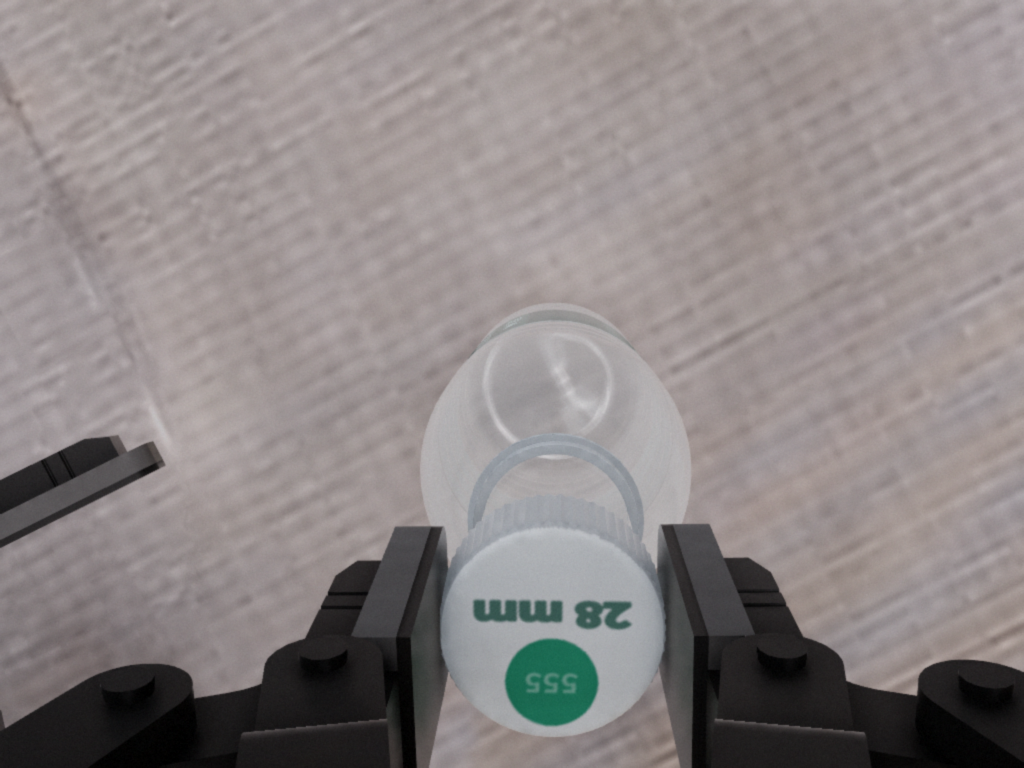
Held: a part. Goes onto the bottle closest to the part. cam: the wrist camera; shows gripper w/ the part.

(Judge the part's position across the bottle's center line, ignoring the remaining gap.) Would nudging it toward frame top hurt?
No
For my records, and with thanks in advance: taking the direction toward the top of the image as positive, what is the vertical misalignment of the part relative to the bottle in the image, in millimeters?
-2 mm
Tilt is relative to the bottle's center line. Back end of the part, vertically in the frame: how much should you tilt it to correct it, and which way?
5°, up
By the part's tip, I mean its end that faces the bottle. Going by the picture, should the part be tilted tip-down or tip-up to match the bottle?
tip-down
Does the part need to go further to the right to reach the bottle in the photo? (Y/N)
Y
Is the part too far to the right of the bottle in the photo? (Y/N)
N
